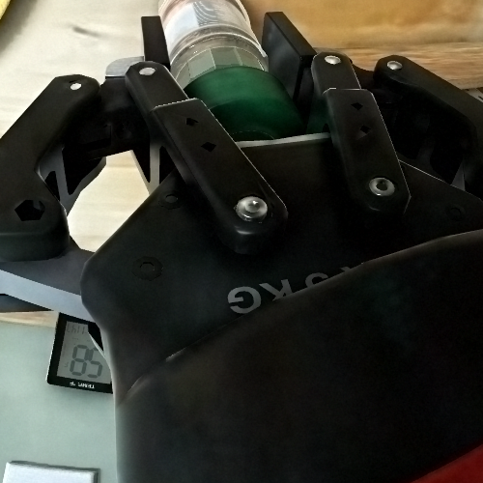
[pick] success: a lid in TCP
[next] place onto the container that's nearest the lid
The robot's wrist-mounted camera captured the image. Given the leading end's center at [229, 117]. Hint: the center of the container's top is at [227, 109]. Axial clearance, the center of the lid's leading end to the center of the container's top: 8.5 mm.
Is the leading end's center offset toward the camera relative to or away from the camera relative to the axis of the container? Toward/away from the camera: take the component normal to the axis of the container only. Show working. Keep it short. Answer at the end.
Leading end at [229, 117], container at [227, 109]
Gap along the axis ≈ 8.5 mm
Pushed straight on, it lands at [225, 104]
Its miss has a component of 5.7 px toward the camera
Scale that way ≈ 2.53 px/mm
Offset = 5.7 / 2.53 = 2.3 mm
Answer: Toward

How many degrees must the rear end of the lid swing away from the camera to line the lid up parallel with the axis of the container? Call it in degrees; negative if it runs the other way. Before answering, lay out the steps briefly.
If it were straight, the lid would be seen about 33° from end-on
It's seen about 42° from end-on
Its rear end leans 42 - 33 = 9° away from the camera, so its leading end points toward the camera
Answer: -9
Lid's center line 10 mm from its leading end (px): [235, 138]
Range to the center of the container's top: 15.7 cm
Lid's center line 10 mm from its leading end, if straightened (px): [234, 134]
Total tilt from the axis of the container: 9 deg
